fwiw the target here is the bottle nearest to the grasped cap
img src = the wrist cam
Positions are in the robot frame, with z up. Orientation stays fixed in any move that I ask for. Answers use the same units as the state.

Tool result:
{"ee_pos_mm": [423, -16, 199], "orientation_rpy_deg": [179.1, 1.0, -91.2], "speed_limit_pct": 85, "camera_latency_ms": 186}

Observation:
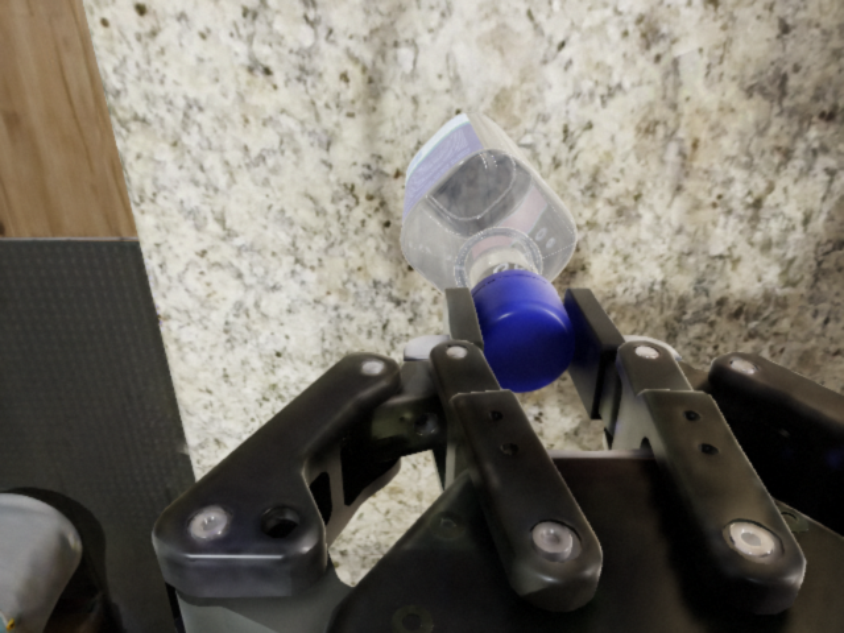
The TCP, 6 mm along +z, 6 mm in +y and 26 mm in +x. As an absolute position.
[449, -10, 205]
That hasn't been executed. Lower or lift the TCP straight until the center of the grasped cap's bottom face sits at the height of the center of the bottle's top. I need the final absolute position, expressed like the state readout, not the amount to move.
[423, -16, 180]
